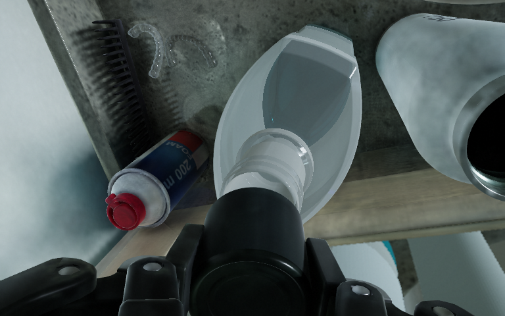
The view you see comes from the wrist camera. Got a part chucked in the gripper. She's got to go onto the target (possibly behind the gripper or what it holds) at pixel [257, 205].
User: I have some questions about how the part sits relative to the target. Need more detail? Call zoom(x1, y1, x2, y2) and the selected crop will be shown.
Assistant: zoom(140, 106, 350, 316)
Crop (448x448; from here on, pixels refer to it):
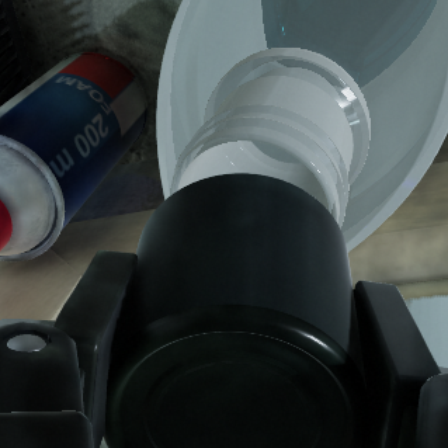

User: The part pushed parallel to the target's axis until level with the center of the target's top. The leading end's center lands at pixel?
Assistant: (249, 245)

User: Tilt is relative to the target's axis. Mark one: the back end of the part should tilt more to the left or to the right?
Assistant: left

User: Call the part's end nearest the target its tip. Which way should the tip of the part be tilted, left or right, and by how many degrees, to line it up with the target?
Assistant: Right, 10 degrees

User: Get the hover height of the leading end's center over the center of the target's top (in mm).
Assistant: 6

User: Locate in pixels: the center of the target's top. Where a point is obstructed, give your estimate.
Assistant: (250, 212)

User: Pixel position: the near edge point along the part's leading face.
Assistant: (276, 176)

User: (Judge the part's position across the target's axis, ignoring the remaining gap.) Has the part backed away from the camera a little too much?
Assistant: Yes

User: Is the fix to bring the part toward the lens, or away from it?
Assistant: Toward the lens, 7 mm.

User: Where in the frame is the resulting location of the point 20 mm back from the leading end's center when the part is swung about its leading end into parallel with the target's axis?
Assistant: (217, 327)

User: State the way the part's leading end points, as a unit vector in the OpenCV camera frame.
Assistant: [0.04, -0.41, 0.91]

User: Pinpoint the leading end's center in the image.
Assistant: (242, 263)
